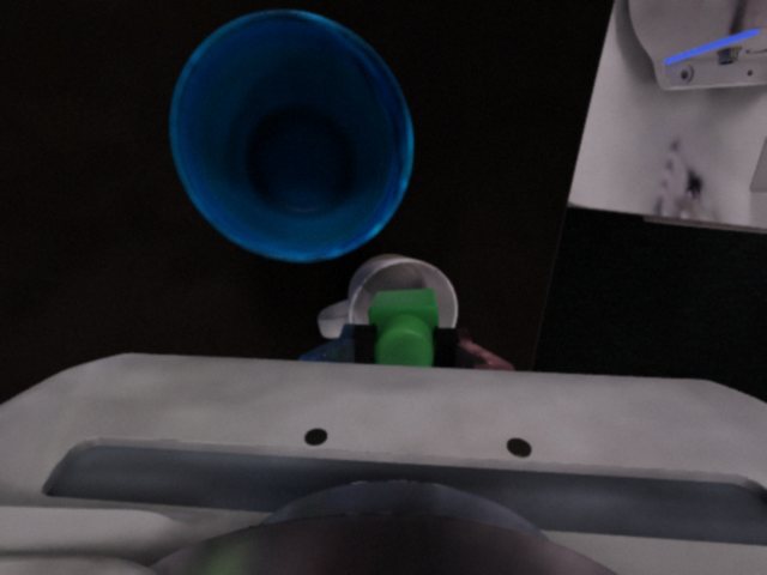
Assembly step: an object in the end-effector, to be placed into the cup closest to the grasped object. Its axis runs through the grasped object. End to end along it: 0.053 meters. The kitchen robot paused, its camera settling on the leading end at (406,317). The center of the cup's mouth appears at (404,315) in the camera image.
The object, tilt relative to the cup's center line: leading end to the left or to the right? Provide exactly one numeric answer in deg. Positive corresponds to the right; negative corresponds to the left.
16
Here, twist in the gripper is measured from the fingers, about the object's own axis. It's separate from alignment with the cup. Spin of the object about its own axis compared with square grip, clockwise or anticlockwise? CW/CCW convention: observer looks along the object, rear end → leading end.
anticlockwise
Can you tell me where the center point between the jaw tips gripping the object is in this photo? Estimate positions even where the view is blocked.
(404,341)
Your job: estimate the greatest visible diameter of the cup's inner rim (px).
106
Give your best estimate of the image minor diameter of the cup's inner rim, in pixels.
97
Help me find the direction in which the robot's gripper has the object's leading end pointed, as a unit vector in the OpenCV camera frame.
[0.09, -0.23, 0.97]
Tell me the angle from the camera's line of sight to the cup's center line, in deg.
23
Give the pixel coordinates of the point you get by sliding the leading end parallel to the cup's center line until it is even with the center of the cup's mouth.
(404,314)
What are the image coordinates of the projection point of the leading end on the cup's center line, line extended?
(406,318)
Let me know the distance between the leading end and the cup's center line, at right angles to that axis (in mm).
0
